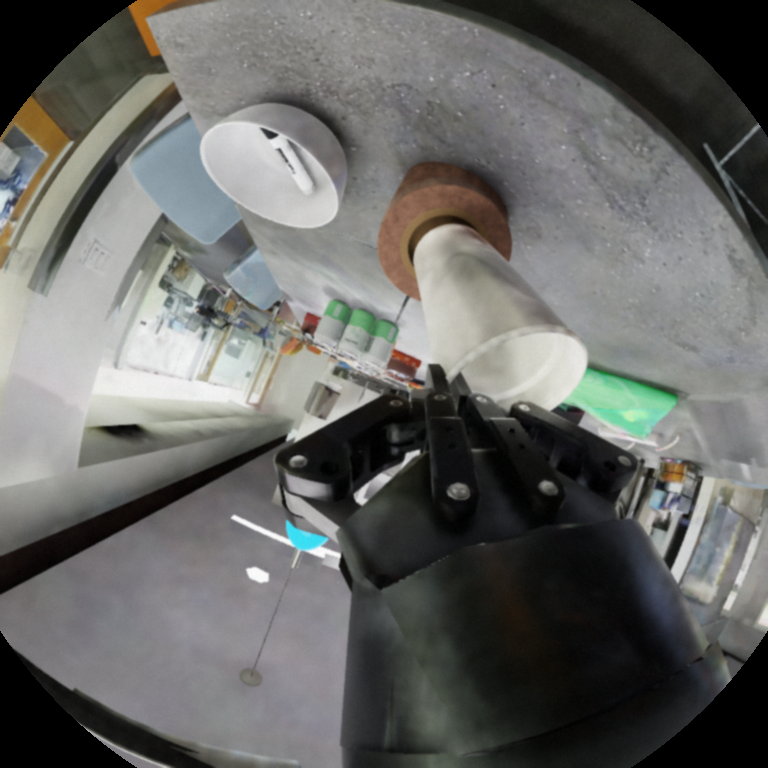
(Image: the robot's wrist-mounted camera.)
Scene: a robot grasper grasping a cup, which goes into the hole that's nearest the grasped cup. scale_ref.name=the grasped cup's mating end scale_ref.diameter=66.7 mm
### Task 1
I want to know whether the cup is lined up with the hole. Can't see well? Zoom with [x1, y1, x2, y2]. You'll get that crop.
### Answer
[320, 180, 580, 440]
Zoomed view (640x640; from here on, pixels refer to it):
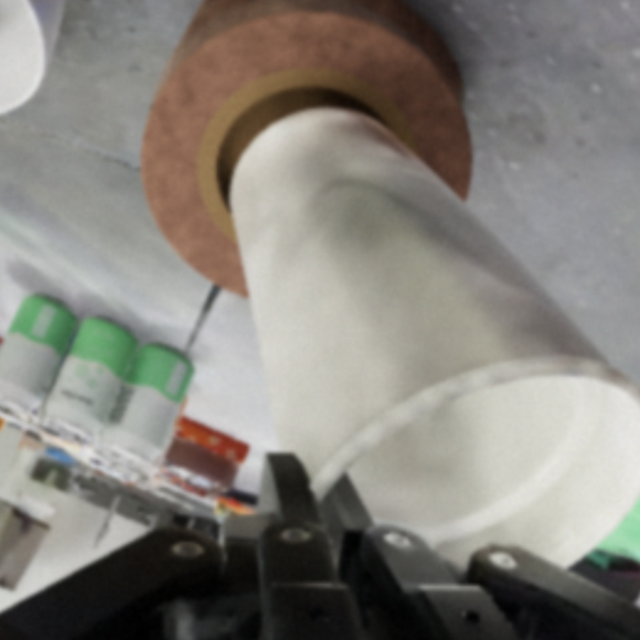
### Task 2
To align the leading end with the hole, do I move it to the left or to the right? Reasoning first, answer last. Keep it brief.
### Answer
Leading end at [319, 188], hole at [309, 172]
Gap along the axis ≈ 17.9 mm
Pushed straight in, it lands at [315, 167]
Its miss has a component of 6.6 px to the right
Scale that way ≈ 2.66 px/mm
Offset = 6.6 / 2.66 = 2.5 mm
Answer: left
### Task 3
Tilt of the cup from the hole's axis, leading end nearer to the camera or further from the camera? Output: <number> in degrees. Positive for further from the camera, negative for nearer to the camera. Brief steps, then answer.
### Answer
Leading end at [319, 188]
50 mm back along its center line: [363, 266]
If it were straight, that would be at [335, 259]
The difference has a component of 12.9 px further from the camera
At about 2.78 px/mm, that's 12.9 / 2.78 = 4.6 mm
Its tail end leans asin(4.6 / 50) = 5° that way, so its leading end points nearer to the camera
Answer: -5
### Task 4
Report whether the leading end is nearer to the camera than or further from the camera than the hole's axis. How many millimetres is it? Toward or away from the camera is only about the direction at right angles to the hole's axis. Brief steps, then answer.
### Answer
Leading end at [319, 188], hole at [309, 172]
Gap along the axis ≈ 17.9 mm
Pushed straight in, it lands at [315, 167]
Its miss has a component of 3.7 px nearer to the camera
Scale that way ≈ 2.39 px/mm
Offset = 3.7 / 2.39 = 1.5 mm
Answer: nearer, 1.5 mm
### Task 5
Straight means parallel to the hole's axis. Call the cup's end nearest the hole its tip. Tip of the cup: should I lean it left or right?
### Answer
Right.
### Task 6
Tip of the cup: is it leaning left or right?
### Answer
Left.
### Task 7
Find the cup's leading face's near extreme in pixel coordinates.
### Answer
[303, 108]
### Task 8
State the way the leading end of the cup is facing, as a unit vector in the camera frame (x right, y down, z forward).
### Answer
[-0.11, -0.78, 0.62]
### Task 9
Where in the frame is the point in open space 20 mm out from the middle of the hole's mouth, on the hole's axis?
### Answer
[314, 195]
